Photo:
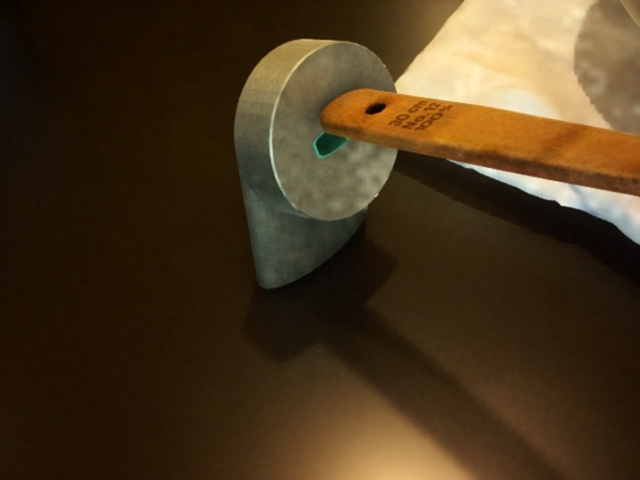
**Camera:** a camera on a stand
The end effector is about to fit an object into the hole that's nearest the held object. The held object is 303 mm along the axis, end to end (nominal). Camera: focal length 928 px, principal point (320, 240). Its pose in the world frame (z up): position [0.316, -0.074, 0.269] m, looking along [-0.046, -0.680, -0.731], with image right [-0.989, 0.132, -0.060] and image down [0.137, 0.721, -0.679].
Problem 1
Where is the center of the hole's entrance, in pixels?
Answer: (340, 133)
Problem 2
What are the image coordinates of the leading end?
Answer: (335, 109)
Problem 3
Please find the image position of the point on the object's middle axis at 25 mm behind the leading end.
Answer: (389, 118)
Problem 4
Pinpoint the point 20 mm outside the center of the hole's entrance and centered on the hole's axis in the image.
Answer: (382, 139)
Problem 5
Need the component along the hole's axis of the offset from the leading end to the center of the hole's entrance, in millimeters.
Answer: 2.1 mm
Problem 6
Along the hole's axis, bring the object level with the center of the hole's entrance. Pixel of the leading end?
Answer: (331, 108)
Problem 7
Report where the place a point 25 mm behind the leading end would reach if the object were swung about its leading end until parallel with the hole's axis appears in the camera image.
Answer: (390, 116)
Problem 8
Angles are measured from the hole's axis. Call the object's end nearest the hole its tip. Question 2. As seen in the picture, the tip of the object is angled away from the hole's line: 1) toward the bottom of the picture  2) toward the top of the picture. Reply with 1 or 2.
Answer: 2
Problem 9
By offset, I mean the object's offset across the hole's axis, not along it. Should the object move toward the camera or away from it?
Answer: away
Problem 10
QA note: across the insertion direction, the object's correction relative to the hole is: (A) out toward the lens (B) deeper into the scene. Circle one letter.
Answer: B
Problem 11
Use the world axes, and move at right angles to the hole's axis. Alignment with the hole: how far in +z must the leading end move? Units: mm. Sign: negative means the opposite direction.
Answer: -8.9
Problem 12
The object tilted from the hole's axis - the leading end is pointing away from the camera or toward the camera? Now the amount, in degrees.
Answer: away, 0.4 deg
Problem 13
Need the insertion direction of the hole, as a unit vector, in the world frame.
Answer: [0.61, -0.71, -0.36]
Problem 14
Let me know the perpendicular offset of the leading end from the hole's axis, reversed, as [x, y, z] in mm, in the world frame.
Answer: [-2.2, 2.6, -8.9]
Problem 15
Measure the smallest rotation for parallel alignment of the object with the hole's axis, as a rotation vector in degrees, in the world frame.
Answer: [1, 0, 1]
